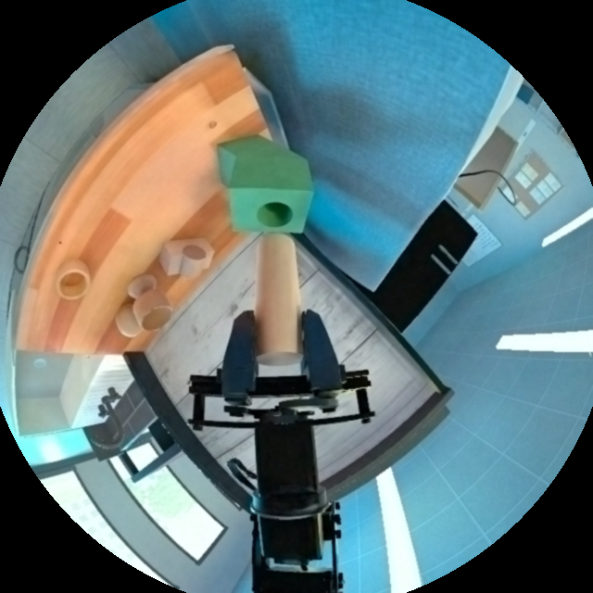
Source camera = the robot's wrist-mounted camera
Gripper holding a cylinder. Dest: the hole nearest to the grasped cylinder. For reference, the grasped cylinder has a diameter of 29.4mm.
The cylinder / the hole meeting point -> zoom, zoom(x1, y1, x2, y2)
zoom(150, 130, 410, 390)
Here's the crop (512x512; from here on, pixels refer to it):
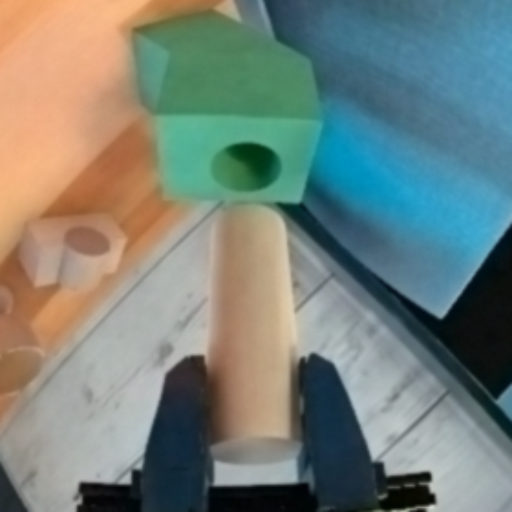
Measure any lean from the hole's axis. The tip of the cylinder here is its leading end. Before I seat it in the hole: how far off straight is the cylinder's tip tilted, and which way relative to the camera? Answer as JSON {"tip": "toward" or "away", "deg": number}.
{"tip": "away", "deg": 9}
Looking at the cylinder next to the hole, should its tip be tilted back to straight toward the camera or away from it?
Its tip should be tilted back toward the camera.
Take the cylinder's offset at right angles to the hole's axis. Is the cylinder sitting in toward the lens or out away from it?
out
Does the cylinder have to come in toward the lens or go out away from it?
in
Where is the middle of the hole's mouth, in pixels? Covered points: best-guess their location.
[246, 168]
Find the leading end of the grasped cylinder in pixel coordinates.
[248, 231]
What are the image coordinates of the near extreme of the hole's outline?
[245, 142]
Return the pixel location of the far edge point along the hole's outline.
[246, 191]
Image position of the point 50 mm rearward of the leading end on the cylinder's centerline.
[251, 338]
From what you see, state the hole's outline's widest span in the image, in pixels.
72 px
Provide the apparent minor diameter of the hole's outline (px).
49 px
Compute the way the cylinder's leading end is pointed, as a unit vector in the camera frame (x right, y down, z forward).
[-0.08, -0.84, 0.54]
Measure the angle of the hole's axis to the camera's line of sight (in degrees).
45°
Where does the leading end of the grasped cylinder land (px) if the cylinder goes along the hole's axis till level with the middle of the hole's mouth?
[247, 181]
